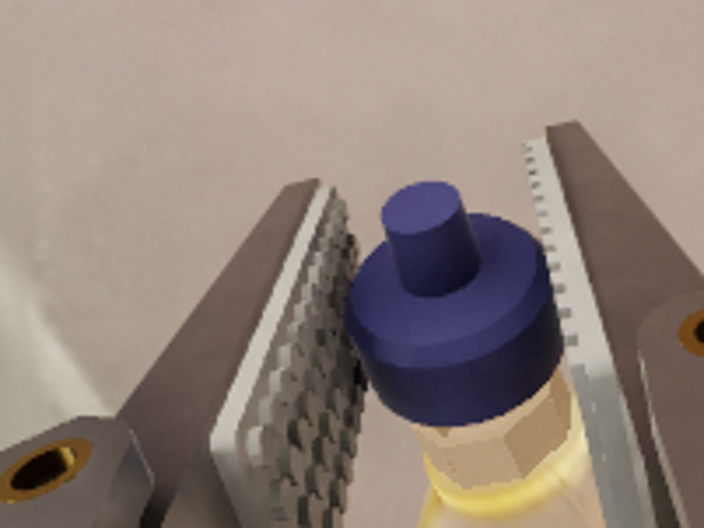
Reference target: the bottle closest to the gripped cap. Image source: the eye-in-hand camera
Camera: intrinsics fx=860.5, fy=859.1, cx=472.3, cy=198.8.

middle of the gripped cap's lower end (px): (465, 344)

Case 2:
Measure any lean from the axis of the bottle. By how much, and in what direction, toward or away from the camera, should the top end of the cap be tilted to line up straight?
14° away from the camera
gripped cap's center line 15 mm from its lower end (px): (436, 254)
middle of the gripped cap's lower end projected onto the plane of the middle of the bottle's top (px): (486, 386)
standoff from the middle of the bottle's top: 6.8 mm
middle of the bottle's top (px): (482, 389)
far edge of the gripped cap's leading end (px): (438, 283)

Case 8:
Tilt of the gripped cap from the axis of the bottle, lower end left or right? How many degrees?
6° left
